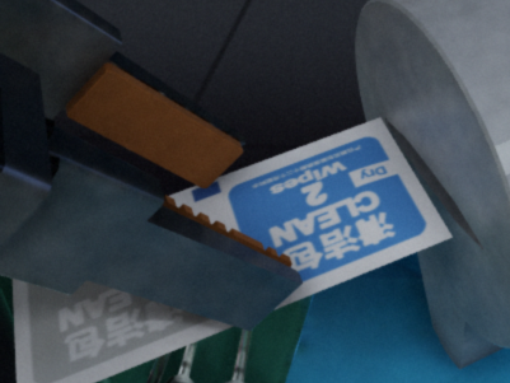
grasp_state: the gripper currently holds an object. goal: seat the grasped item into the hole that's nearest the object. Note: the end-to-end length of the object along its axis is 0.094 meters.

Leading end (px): (413, 172)
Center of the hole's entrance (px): (429, 178)
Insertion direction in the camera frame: [0.89, -0.37, 0.26]
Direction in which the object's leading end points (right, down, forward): [0.92, -0.36, 0.17]
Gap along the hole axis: 2.5 mm
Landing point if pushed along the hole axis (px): (422, 168)
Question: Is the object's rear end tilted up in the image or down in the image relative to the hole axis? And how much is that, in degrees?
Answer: Up, 1°
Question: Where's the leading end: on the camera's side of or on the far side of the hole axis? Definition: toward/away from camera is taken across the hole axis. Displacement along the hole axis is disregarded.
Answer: Far side
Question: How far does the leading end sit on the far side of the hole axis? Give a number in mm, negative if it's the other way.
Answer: 2.4
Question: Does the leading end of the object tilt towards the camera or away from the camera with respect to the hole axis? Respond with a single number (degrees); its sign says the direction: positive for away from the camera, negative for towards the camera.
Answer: -5
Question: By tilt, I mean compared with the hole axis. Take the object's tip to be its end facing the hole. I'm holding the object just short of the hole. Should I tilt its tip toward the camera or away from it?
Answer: Away from the camera.
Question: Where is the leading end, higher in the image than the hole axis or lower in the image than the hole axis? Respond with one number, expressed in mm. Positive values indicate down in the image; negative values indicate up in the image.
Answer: -2.8
